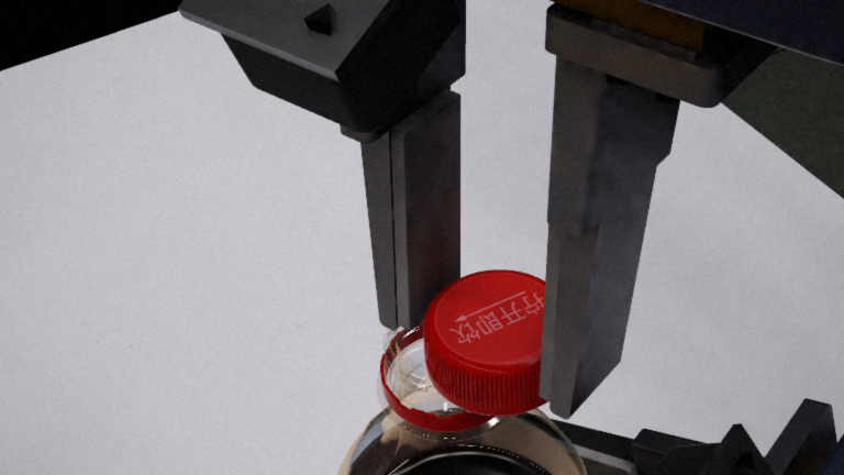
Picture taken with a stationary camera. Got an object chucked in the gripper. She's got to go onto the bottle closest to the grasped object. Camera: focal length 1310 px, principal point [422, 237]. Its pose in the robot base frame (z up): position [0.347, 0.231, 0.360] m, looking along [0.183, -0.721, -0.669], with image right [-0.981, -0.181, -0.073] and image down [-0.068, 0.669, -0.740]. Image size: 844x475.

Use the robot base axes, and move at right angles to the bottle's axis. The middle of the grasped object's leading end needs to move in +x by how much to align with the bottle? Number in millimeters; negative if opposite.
13.4

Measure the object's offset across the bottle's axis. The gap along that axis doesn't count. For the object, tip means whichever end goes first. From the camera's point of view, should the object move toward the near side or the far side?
Toward the far side.

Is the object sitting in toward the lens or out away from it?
in

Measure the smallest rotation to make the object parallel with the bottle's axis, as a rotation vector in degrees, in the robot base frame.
[0, 1, 0]

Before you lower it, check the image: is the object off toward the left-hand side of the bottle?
No

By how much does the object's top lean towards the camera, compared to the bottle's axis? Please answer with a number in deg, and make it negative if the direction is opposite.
0

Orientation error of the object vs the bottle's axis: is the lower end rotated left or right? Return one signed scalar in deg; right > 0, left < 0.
-1

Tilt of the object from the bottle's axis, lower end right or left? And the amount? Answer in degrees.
left, 1 degree
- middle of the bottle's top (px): [445, 328]
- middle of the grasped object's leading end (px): [499, 360]
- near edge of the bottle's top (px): [447, 373]
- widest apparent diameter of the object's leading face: 148 px
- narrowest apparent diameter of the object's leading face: 109 px
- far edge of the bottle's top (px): [443, 287]
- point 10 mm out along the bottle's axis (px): [442, 295]
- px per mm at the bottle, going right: 4.7
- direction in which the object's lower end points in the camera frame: [0.06, 0.74, 0.67]
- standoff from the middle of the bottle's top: 4.8 mm
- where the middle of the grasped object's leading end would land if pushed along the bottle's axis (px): [500, 376]
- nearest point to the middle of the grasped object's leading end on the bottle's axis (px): [444, 313]
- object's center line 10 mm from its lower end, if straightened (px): [497, 325]
